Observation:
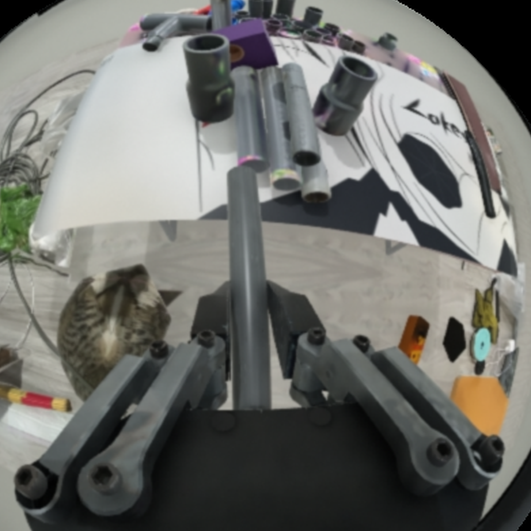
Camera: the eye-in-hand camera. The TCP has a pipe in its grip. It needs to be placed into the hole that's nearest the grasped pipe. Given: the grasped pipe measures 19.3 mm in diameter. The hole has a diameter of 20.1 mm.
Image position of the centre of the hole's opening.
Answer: (231, 53)

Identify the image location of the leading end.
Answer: (241, 175)

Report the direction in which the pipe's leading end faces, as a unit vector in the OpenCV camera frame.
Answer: [-0.02, -0.98, 0.19]

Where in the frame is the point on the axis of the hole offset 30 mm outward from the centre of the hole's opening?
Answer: (231, 68)

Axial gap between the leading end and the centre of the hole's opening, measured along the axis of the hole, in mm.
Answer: Can't tell exactly at this size: about 153 to 183 mm. A closer look would settle it.

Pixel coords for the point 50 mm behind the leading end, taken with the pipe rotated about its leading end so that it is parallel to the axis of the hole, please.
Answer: (243, 247)

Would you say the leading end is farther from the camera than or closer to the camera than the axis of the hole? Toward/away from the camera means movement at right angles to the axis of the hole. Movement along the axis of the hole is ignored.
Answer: Closer

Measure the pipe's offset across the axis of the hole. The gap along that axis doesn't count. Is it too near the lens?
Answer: Yes

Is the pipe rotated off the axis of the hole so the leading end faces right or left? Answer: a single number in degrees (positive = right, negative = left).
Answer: -1

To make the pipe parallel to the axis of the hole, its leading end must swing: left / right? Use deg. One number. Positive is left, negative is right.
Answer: -1

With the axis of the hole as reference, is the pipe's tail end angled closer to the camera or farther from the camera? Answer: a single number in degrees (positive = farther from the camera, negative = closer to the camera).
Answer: -14

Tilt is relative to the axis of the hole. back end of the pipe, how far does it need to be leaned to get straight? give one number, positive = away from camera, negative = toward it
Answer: +14°
